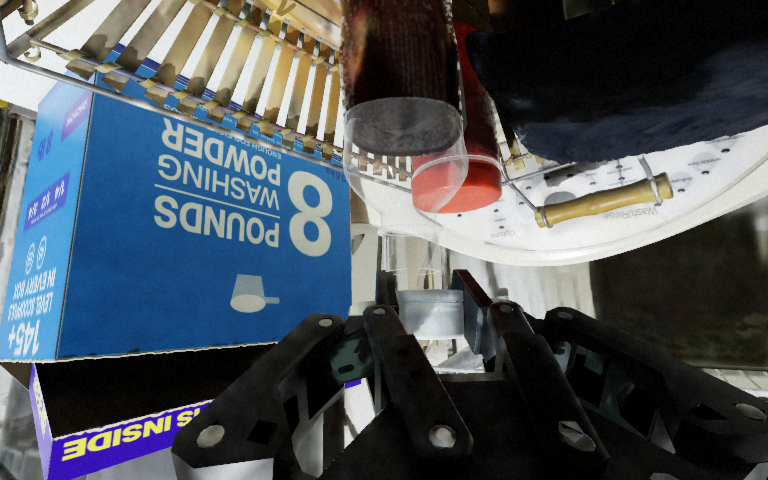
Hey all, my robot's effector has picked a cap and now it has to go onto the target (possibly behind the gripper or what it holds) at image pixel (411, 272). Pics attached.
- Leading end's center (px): [426, 291]
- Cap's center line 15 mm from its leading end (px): [427, 326]
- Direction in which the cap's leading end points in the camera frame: [-0.01, -0.98, 0.20]
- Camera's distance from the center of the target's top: 16.6 cm
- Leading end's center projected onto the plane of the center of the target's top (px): [425, 269]
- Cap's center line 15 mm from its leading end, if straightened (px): [428, 326]
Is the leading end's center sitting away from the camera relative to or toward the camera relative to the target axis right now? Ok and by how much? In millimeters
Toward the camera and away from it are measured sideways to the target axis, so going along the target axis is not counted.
Unclear from this view: probably between 13.0 mm toward and 3.0 mm away. I'd look again from closer, or from another side.
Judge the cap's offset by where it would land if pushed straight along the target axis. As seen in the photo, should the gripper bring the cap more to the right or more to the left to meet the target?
It should bring it more to the left.
